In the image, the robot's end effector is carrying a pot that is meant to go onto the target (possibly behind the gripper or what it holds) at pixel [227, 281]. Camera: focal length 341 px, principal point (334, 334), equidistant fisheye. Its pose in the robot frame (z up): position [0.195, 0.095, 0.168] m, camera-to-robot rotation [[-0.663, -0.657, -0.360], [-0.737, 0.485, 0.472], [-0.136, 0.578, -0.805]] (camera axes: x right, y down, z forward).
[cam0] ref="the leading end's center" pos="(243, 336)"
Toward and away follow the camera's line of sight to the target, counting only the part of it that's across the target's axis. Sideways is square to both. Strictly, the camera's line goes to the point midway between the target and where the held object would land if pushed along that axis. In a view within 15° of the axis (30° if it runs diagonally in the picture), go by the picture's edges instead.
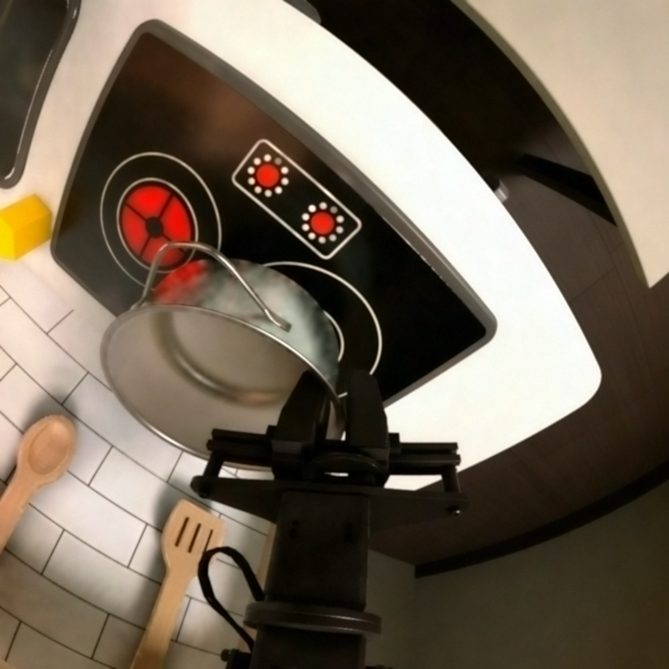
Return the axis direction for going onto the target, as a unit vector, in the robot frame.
[0.00, 0.00, -1.00]
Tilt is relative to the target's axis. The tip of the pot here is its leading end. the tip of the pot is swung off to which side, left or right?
left
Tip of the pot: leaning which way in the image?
Left
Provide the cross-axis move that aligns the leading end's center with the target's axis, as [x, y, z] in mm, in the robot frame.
[26.9, -4.2, 0.0]
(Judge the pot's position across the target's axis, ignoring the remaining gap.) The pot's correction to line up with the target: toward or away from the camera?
Toward
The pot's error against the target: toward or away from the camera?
Away
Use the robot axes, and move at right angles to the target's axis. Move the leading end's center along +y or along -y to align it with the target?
-y
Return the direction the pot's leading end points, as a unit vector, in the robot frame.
[0.10, -0.03, -0.99]
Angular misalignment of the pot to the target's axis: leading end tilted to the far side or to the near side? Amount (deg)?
3° to the near side
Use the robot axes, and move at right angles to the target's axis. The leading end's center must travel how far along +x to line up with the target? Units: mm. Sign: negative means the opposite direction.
26.9
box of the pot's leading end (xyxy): [165, 260, 329, 391]
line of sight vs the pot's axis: 46°
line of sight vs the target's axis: 37°
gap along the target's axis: 21.6 mm
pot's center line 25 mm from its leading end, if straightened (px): (226, 365)
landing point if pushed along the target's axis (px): (255, 315)
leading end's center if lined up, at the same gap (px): (212, 299)
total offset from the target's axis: 27.3 mm
